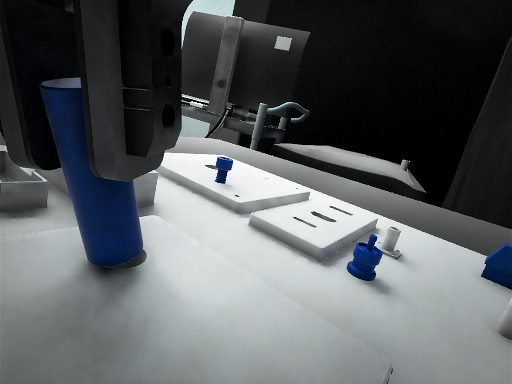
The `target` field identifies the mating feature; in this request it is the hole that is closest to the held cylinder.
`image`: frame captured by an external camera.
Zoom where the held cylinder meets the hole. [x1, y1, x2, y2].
[30, 150, 200, 320]
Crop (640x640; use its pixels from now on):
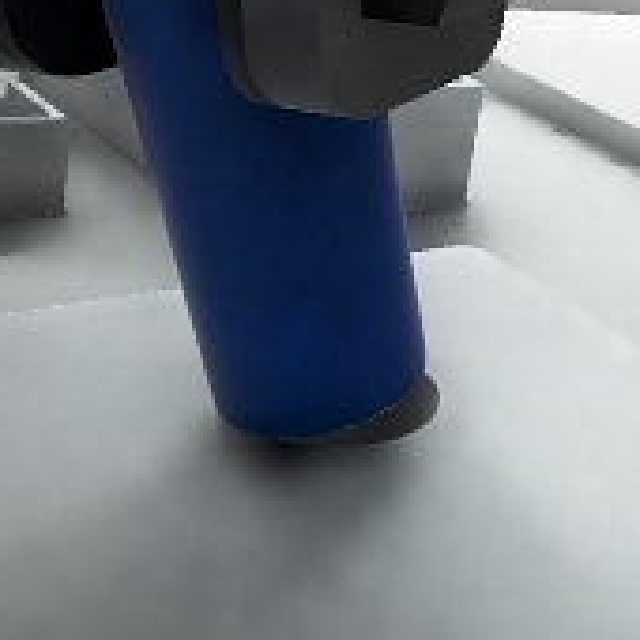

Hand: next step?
Tilt the held cylinder's back end 15° right and 9° away from the camera, pivoting on its bottom. Move the held cylinder 1.1 mm right and 3.4 mm away from the camera. Then guide it straight in.
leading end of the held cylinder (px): [324, 375]
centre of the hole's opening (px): [336, 392]
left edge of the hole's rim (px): [225, 386]
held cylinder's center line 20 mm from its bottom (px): [277, 160]
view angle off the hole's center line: 61°
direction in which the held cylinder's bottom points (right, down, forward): [-0.04, 0.88, 0.47]
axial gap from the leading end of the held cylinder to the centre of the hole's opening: 3.4 mm
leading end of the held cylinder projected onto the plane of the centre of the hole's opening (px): [319, 412]
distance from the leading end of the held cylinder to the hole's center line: 3.6 mm
